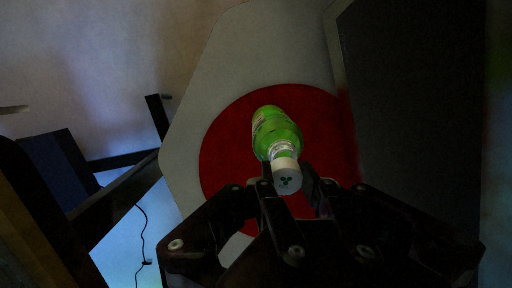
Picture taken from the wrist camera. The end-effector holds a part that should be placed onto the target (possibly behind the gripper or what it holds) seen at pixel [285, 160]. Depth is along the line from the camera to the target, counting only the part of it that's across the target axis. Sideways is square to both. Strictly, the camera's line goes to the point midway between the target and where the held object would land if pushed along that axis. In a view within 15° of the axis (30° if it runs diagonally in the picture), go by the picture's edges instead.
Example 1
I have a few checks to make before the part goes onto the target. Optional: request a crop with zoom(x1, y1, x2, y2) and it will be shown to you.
zoom(240, 120, 340, 220)
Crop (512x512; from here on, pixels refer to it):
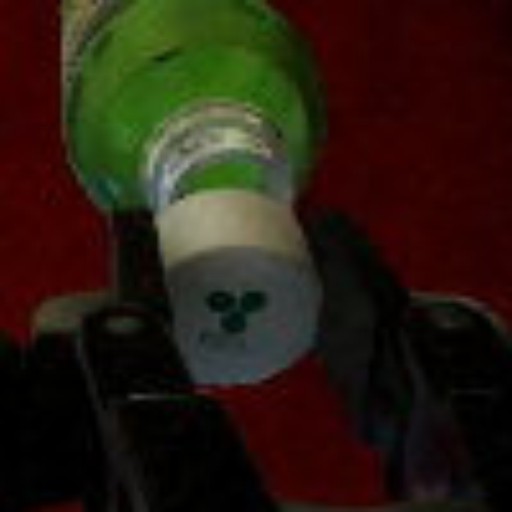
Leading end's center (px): (220, 256)
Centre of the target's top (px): (230, 208)
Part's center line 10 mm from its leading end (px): (228, 291)
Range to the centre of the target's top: 19.8 cm
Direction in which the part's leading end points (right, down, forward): [-0.02, -0.47, 0.88]
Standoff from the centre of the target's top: 19.7 mm
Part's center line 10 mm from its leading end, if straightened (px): (229, 282)
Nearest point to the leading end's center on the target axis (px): (248, 252)
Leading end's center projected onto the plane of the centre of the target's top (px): (204, 213)
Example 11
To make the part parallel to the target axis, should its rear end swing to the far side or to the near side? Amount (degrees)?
Near side, 9°
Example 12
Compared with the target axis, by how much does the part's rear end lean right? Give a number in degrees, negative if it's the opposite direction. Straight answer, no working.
-4
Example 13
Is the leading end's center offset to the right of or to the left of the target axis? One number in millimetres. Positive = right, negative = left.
-5.0
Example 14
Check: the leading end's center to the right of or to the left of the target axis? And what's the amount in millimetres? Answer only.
Left, 5.0 mm
